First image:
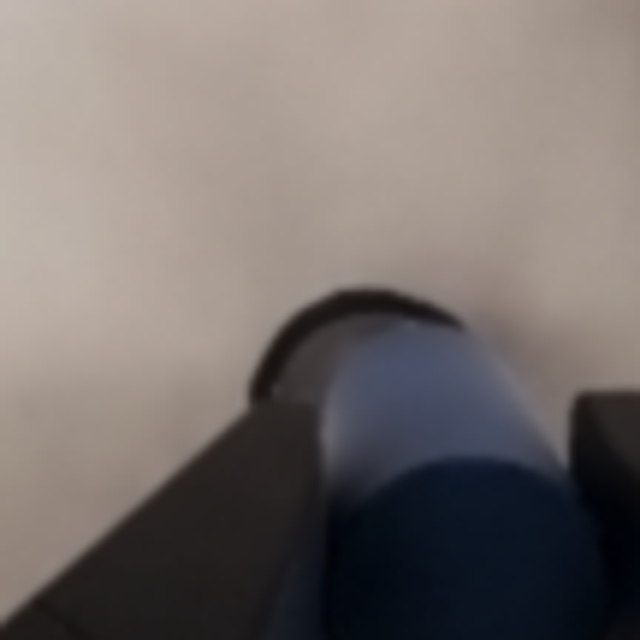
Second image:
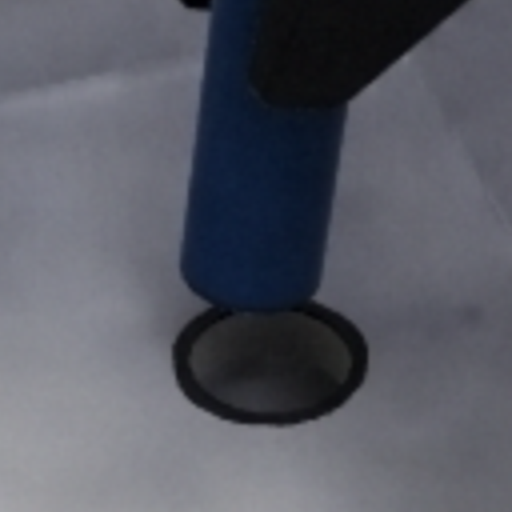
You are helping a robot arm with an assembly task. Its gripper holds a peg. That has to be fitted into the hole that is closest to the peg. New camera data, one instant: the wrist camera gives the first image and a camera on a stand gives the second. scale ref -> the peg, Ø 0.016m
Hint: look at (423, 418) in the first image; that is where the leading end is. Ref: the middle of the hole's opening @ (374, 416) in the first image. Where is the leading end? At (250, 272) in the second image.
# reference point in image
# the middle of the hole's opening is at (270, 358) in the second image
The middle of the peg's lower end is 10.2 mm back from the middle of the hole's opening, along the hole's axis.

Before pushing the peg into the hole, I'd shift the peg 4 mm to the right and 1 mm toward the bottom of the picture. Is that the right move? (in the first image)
Not yet. That move goes the wrong way. Tilt the peg's rear end 6 degrees toward the top of the picture, pivoting on its leading end. Move the peg 4 mm to the left and 1 mm toward the bottom of the picture. Then push it straight in.

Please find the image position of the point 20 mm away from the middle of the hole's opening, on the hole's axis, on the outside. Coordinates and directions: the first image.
(377, 442)

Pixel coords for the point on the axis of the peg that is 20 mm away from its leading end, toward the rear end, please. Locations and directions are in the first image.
(437, 476)

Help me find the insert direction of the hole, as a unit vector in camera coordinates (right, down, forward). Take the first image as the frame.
[0.01, 0.16, 0.99]

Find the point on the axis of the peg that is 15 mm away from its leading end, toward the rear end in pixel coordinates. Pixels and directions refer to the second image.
(264, 166)

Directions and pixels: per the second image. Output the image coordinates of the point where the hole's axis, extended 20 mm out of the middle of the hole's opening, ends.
(273, 225)

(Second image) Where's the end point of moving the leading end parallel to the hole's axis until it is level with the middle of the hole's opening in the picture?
(248, 339)

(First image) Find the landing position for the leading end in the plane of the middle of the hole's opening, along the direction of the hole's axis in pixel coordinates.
(418, 406)
